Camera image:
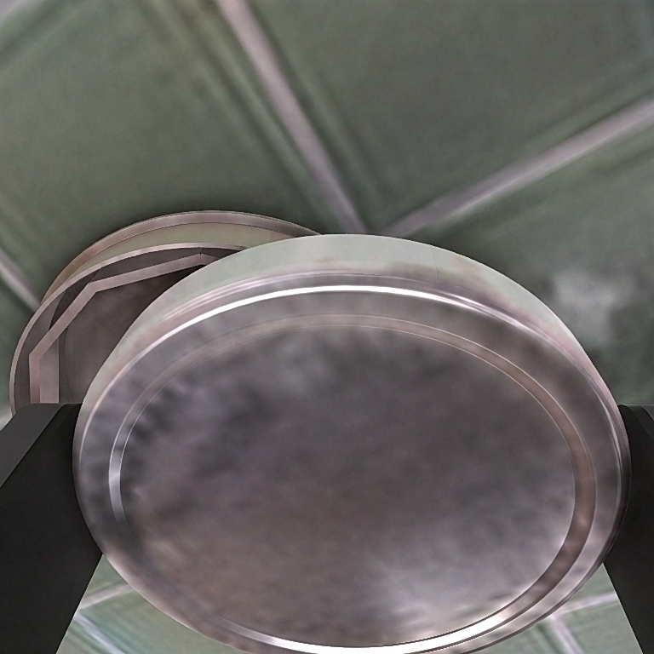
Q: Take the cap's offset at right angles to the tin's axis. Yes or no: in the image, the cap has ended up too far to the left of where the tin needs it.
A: No
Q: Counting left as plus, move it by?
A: 17.3 mm
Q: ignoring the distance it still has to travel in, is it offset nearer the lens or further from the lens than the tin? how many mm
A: nearer the lens, 5.6 mm
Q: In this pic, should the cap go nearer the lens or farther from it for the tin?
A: Farther
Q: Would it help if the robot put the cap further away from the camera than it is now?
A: Yes
